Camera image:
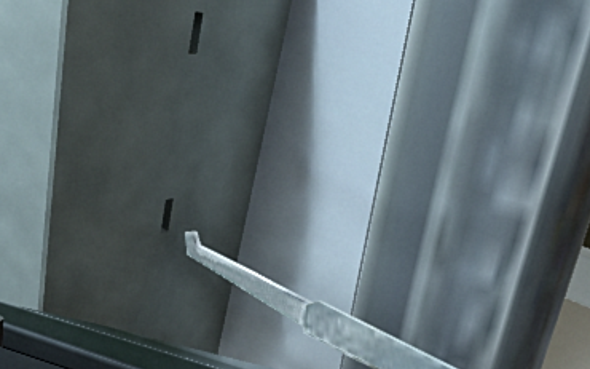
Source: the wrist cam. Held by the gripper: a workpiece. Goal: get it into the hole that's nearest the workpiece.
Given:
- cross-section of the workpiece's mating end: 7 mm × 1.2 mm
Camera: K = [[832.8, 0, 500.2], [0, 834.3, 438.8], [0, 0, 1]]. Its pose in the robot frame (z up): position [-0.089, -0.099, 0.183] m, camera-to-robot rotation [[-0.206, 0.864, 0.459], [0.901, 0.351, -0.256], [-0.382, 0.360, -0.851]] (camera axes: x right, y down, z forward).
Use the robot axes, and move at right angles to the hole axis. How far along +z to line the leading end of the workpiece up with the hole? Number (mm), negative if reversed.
4.8
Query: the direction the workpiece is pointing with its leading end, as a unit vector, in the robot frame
[-0.14, -0.99, 0.02]
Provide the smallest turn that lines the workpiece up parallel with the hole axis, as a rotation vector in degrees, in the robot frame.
[1, 0, -1]
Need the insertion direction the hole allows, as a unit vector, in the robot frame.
[-0.16, -0.99, 0.00]
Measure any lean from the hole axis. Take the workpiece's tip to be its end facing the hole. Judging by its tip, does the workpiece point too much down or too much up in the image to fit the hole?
down
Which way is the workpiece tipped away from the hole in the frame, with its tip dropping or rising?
dropping
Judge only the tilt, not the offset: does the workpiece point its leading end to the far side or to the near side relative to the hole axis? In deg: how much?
1 deg to the near side
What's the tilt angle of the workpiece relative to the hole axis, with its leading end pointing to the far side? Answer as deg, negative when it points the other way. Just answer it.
-1
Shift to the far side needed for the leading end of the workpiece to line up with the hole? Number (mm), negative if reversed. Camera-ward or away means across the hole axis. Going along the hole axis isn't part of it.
-7.0
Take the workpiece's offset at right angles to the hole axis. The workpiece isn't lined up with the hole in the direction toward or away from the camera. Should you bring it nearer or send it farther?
Nearer
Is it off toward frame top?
No
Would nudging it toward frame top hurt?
No
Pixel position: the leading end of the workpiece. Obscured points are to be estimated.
[185, 240]
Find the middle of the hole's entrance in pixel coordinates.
[166, 215]
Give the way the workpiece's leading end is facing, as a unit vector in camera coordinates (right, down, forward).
[-0.87, -0.46, 0.17]
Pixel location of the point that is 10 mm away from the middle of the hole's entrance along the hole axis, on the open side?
[201, 235]
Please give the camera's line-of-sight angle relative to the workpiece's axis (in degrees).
56
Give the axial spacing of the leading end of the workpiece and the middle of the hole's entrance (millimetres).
2.3
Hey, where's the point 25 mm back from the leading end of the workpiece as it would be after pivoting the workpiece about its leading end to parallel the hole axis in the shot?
[269, 288]
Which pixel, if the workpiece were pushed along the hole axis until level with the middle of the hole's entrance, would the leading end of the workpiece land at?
[177, 236]
